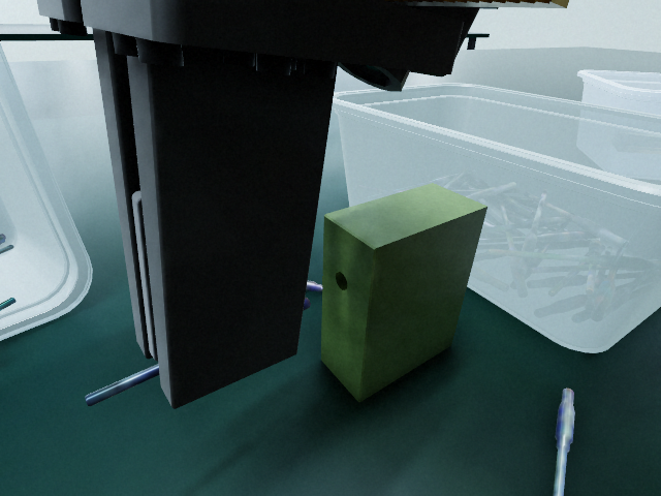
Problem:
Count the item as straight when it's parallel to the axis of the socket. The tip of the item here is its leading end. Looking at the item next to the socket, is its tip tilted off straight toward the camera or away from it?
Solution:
Its tip is tilted off away from the camera.

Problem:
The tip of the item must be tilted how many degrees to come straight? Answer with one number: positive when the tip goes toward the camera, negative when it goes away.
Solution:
+4°

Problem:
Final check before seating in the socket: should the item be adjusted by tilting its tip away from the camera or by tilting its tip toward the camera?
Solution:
It should be adjusted by tilting its tip 4° toward the camera.

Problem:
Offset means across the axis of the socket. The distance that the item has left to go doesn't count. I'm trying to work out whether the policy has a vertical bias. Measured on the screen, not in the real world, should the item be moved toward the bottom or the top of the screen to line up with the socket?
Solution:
Top

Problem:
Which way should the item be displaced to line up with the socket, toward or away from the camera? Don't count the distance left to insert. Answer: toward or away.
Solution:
toward

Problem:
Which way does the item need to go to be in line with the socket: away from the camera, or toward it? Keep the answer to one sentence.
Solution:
It needs to go toward the camera.

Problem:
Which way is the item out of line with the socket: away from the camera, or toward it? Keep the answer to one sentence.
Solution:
It is out of line away from the camera.
